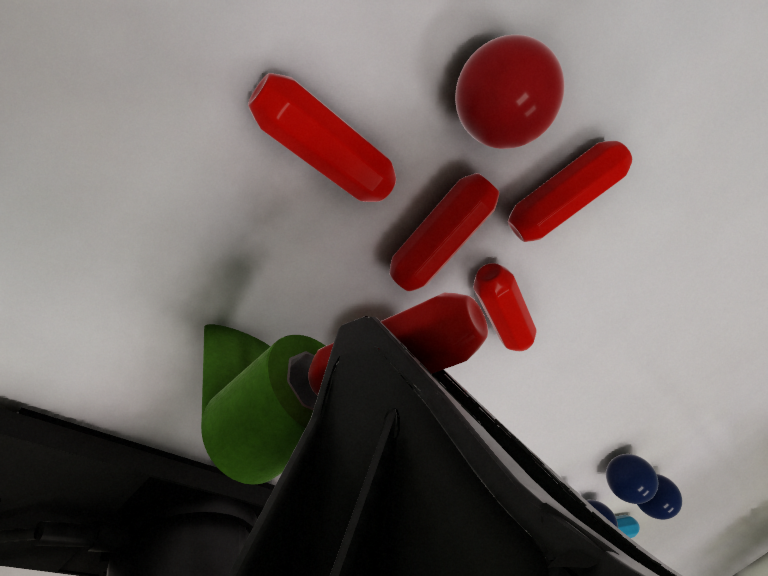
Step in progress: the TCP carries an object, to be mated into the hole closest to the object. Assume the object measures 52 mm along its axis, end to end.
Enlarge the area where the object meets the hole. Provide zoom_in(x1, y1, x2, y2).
zoom_in(200, 180, 490, 470)
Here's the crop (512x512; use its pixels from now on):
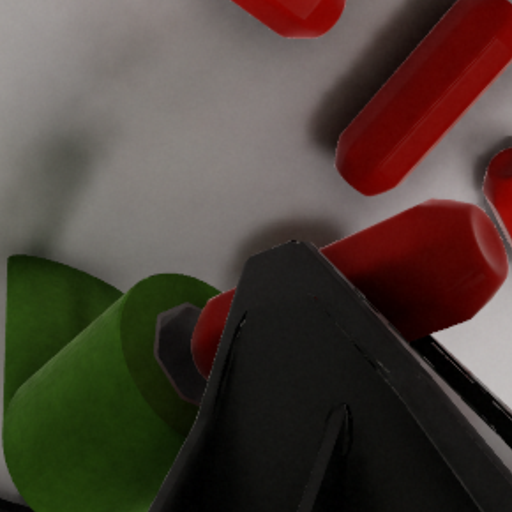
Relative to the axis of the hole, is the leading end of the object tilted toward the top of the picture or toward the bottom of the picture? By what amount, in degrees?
12 degrees up
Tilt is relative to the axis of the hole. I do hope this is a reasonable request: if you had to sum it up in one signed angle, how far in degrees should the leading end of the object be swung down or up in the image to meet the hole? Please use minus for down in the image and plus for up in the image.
-12°
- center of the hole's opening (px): [203, 356]
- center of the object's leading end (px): [214, 353]
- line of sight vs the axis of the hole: 49 degrees
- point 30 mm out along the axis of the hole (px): [326, 261]
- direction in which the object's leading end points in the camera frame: [-0.79, 0.39, 0.48]
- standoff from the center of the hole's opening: 2.0 mm
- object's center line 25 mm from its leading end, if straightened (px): [316, 275]
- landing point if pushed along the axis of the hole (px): [206, 359]
